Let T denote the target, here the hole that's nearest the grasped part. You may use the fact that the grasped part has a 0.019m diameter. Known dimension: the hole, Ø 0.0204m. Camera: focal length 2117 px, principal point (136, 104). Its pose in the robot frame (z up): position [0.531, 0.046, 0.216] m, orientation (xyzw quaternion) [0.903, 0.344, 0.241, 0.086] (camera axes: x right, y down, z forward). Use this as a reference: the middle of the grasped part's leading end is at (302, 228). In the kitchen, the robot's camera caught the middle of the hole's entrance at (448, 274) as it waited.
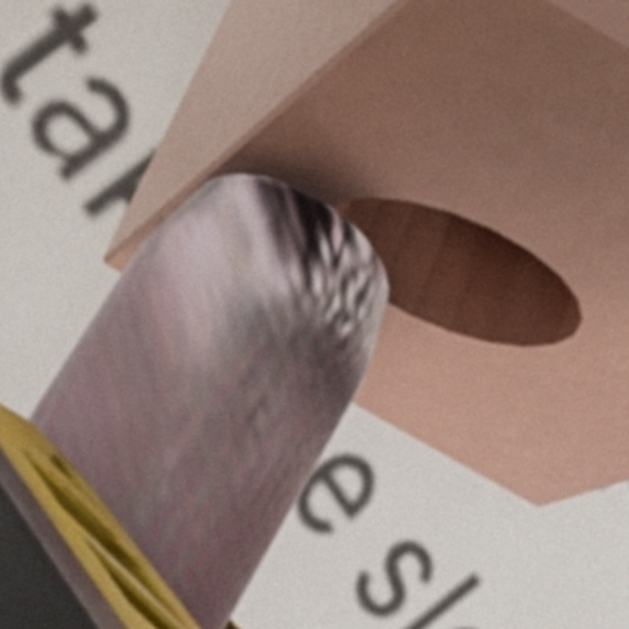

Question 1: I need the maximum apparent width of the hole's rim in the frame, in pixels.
279

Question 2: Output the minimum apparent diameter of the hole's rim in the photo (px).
112

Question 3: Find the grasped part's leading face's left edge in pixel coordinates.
(211, 179)

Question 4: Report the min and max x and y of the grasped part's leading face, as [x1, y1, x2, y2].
[212, 159, 394, 295]

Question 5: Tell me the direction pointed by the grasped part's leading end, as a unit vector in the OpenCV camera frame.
[0.49, -0.73, 0.47]

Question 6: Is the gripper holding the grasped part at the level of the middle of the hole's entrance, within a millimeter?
Yes

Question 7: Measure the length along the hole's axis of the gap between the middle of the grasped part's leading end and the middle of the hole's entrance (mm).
0.9

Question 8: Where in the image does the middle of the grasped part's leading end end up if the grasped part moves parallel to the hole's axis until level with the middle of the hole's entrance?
(306, 219)

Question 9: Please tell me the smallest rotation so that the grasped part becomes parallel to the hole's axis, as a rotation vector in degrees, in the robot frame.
[0, 3, 7]

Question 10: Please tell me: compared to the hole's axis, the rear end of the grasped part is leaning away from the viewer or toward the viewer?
Toward

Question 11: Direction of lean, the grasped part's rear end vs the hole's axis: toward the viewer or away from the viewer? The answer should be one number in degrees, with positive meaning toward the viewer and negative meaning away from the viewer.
5

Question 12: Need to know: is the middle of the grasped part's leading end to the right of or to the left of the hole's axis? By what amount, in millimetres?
11.4 mm left

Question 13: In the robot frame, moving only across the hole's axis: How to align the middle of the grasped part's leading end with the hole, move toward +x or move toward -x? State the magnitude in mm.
7.8 mm +x

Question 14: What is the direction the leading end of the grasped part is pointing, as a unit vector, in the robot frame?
[0.13, 0.88, -0.46]

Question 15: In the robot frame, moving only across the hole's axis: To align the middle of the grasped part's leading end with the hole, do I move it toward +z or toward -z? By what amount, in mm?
7.4 mm +z

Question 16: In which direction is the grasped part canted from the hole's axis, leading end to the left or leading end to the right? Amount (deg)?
6° right

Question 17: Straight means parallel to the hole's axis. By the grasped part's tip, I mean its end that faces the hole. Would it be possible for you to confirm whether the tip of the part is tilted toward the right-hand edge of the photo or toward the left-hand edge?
It is tilted toward the right-hand edge.

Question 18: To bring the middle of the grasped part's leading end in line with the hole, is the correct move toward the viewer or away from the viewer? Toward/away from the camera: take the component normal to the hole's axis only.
Toward
